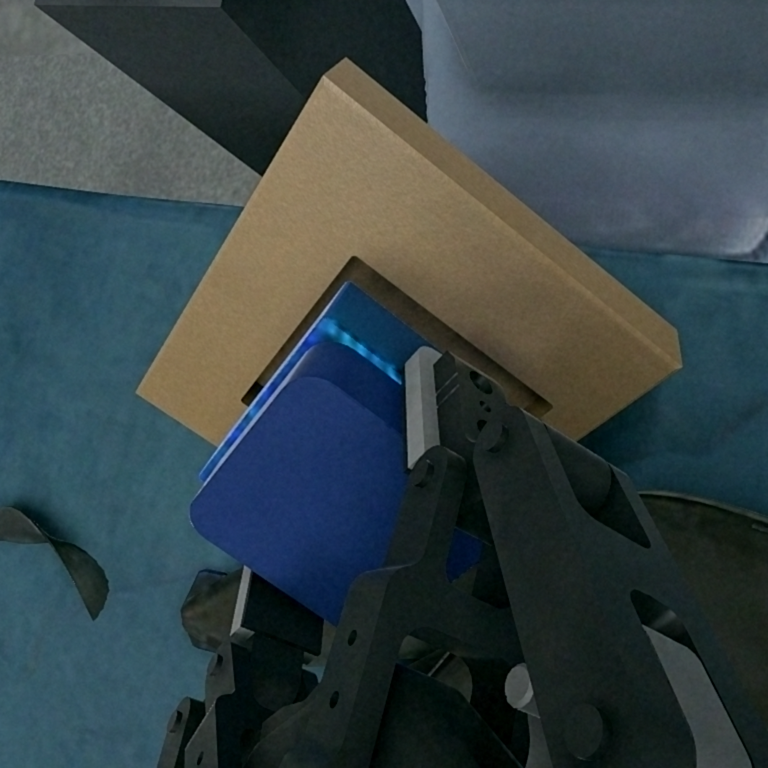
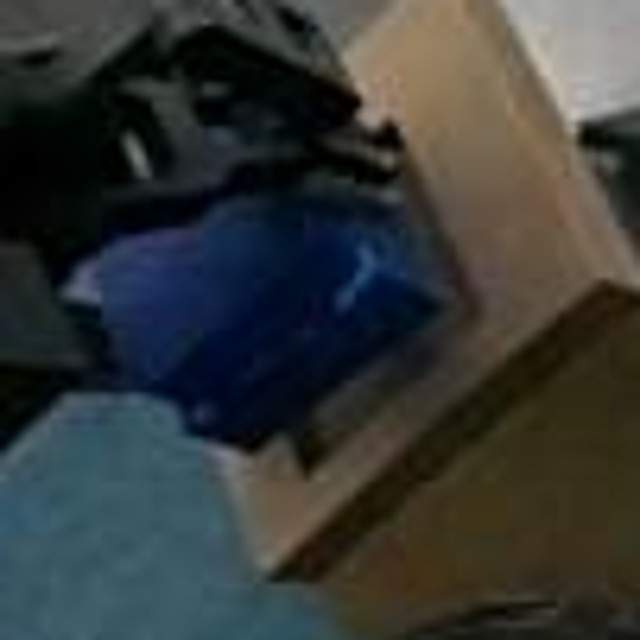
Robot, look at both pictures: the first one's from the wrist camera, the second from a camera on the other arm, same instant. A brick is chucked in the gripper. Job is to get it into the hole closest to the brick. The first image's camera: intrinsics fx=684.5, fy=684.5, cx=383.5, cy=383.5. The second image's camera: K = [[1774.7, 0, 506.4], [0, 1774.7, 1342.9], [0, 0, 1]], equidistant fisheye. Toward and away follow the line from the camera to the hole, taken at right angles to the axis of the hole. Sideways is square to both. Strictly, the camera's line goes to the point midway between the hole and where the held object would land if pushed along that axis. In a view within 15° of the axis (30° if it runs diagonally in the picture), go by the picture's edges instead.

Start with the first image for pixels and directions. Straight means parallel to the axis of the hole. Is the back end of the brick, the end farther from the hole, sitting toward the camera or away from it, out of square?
Toward the camera

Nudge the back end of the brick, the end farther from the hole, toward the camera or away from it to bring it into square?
Away from it

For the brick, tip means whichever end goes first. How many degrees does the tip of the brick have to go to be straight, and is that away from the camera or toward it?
9°, toward the camera
